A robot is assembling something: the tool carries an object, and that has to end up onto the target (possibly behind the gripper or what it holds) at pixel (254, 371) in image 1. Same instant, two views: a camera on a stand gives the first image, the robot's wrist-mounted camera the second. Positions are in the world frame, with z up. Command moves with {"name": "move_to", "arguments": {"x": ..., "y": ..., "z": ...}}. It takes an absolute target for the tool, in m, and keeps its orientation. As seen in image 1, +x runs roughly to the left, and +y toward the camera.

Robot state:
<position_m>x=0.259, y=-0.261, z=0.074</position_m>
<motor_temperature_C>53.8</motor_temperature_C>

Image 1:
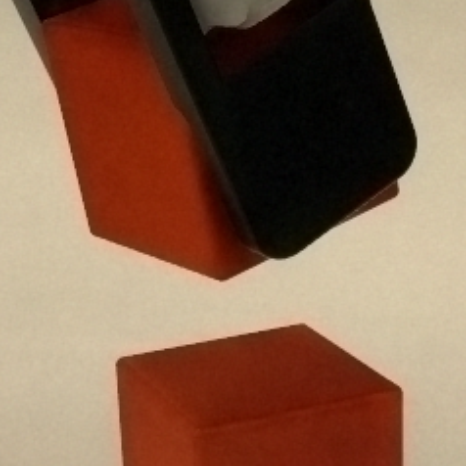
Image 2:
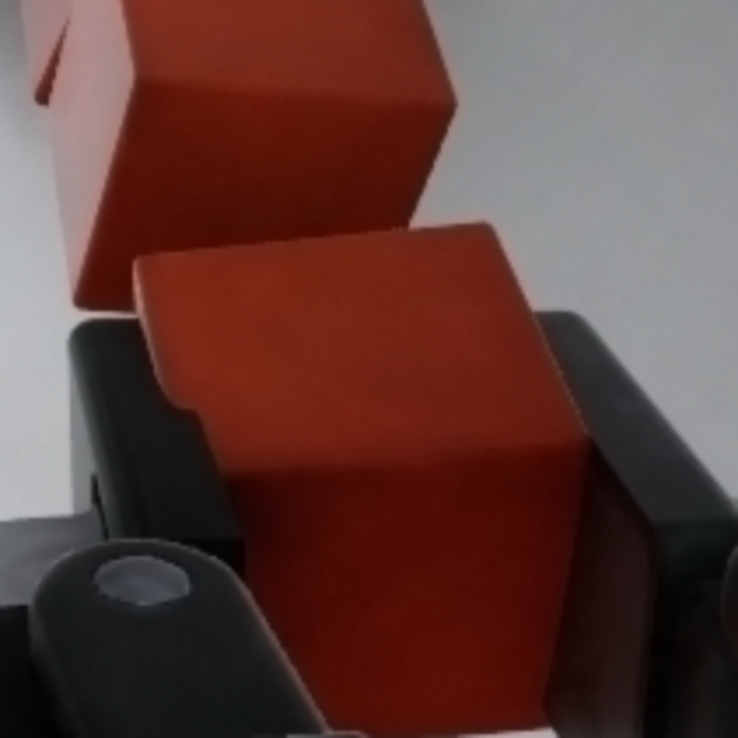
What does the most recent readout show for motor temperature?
53.8 C
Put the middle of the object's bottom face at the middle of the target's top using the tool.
{"name": "move_to", "arguments": {"x": 0.258, "y": -0.260, "z": 0.056}}
